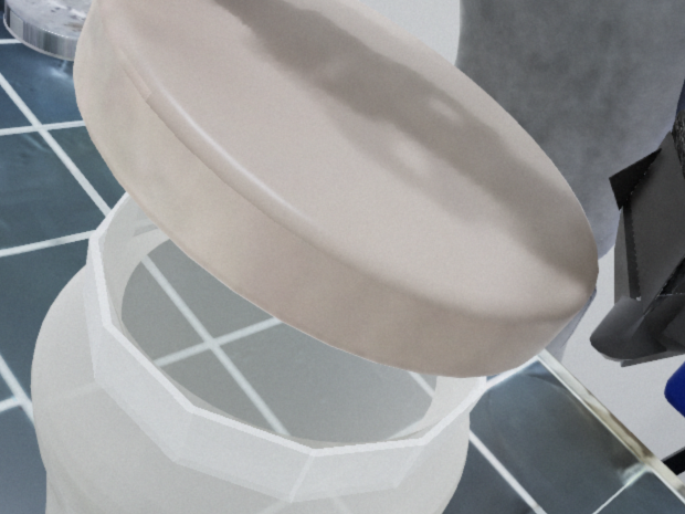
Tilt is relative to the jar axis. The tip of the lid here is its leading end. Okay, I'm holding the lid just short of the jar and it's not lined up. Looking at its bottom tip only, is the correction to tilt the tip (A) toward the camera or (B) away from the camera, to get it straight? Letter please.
B

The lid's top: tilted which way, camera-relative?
Away from the camera.

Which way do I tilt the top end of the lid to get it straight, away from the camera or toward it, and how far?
Toward the camera, 5 degrees

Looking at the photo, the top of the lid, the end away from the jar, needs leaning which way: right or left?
left

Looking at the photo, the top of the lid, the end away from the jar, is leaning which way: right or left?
right

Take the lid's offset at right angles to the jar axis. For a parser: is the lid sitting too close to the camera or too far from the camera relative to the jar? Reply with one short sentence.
It is too far from the camera.

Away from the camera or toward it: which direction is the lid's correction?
Toward the camera.

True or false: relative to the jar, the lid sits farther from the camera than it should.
True
